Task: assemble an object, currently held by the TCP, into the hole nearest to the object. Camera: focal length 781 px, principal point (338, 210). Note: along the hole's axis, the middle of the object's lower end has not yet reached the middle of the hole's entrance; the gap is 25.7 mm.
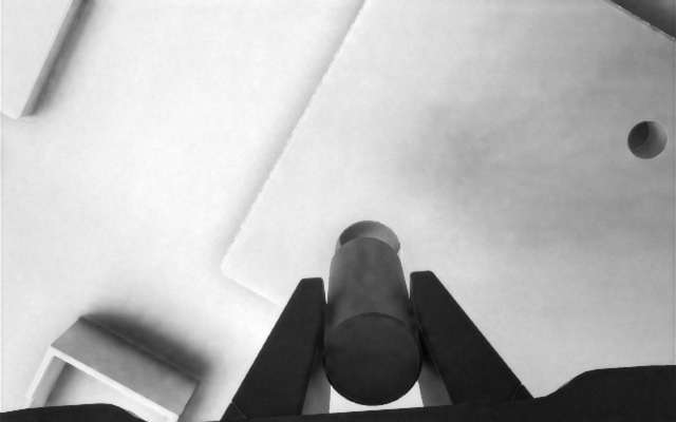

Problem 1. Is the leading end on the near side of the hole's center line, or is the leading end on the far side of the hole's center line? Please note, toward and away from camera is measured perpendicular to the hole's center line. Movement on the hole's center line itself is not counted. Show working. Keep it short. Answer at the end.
Leading end at (365, 271), hole at (368, 252)
Gap along the axis ≈ 25.7 mm
Pushed straight in, it lands at (370, 240)
Its miss has a component of 12.2 px to the near side
Scale that way ≈ 3.78 px/mm
Offset = 12.2 / 3.78 = 3.2 mm
Answer: near side
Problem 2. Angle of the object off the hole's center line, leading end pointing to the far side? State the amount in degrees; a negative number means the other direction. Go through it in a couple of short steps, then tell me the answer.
If it were straight, the object would be seen about 18° from end-on
It's seen about 17° from end-on
Its rear end leans 18 - 17 = 1° to the near side, so its leading end points to the far side
Answer: 1
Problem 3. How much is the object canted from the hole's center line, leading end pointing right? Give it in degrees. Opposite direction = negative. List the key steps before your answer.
Leading end at (365, 271)
30 mm back along its center line: (369, 319)
If it were straight, that would be at (358, 321)
The difference has a component of 10.1 px right
At about 5.43 px/mm, that's 10.1 / 5.43 = 1.9 mm
Its rear end leans asin(1.9 / 30) = 4° that way, so its leading end points left
Answer: -4
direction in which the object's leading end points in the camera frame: [0.01, -0.22, 0.98]
